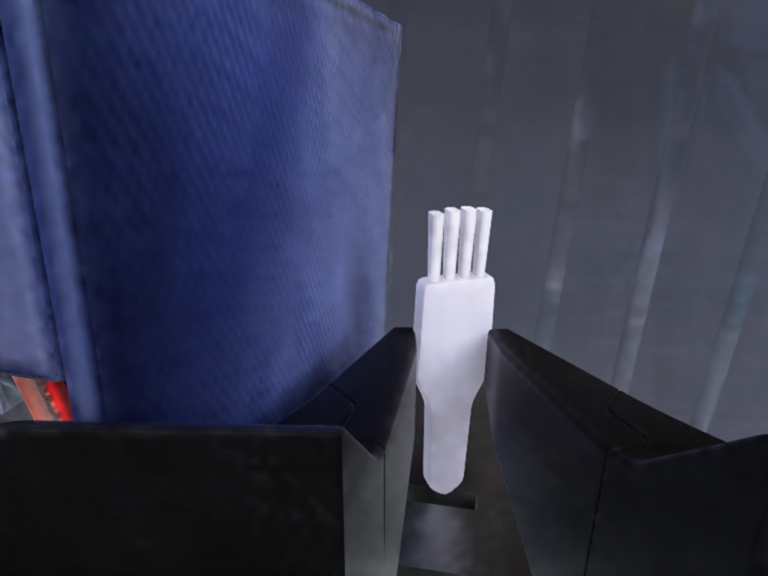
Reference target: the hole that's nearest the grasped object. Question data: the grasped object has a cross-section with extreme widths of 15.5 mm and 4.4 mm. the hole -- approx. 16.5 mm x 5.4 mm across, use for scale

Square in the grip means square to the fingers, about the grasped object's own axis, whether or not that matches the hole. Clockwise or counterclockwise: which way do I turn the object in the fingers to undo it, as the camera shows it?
clockwise

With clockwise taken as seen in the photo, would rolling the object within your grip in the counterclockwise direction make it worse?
Yes

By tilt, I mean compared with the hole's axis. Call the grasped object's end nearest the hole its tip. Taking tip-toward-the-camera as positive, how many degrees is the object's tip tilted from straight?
-2 degrees

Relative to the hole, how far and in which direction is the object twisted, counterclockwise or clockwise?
It's twisted 27° counterclockwise.

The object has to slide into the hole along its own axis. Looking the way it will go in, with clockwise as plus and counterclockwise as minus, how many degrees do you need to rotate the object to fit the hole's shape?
+27°
